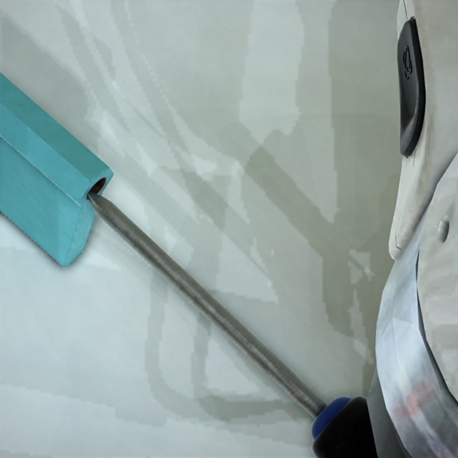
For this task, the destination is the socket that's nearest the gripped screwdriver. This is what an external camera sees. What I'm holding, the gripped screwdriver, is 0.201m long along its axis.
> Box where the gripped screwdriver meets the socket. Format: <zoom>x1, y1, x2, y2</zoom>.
<zoom>50, 160, 150, 260</zoom>
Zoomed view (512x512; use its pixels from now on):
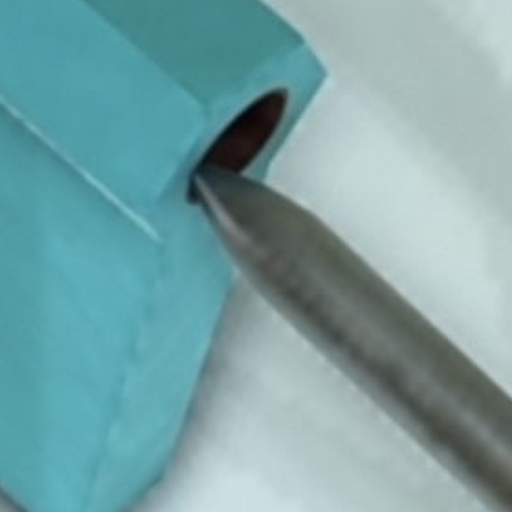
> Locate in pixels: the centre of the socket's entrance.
(237, 146)
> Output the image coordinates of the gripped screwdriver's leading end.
(197, 171)
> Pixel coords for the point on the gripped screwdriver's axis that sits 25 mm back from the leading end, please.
(488, 436)
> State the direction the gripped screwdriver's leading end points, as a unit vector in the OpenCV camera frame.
[-0.73, -0.66, 0.15]
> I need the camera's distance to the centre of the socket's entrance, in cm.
58.7 cm
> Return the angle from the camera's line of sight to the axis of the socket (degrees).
74 degrees
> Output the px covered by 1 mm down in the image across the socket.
15.9
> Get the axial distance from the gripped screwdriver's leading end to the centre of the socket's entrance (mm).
0.3 mm
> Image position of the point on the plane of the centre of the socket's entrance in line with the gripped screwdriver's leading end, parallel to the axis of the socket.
(193, 168)
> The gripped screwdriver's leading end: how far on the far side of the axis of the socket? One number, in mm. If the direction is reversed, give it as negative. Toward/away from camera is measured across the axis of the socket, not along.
-4.0
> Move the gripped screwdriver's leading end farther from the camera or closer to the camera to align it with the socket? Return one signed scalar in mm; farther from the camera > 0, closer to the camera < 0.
4.0
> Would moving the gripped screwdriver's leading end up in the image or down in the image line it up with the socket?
Up
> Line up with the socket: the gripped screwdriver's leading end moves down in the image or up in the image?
Up
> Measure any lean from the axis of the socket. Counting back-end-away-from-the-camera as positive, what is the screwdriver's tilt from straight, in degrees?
4 degrees
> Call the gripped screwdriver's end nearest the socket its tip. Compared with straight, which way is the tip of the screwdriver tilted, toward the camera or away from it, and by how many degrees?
Toward the camera, 4°
